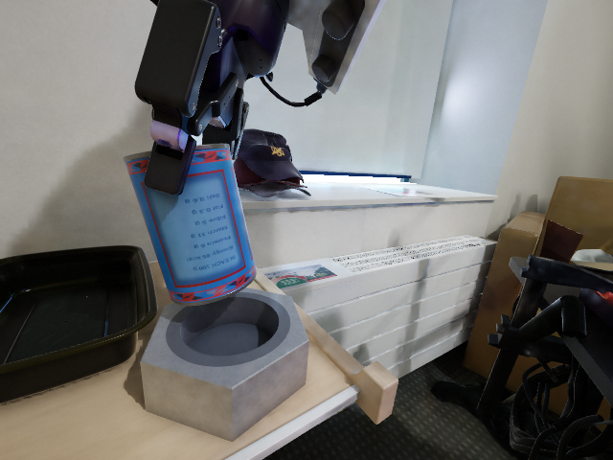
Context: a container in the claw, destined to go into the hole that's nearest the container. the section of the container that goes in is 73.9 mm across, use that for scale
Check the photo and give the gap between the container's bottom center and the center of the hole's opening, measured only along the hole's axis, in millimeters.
24.8
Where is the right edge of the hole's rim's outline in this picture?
(278, 316)
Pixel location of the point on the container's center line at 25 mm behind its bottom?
(208, 256)
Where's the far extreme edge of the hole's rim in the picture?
(230, 297)
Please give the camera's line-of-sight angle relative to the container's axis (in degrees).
67
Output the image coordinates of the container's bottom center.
(215, 282)
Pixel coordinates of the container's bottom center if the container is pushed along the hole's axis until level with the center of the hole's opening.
(216, 306)
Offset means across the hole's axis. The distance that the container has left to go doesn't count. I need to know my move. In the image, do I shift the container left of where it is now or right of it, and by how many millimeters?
Right of it, 13.2 mm
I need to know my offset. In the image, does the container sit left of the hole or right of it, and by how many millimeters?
Left of it, 13.2 mm
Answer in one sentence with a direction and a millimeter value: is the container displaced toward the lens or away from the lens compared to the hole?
It is displaced 25.0 mm away from the lens.
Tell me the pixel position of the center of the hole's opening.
(231, 321)
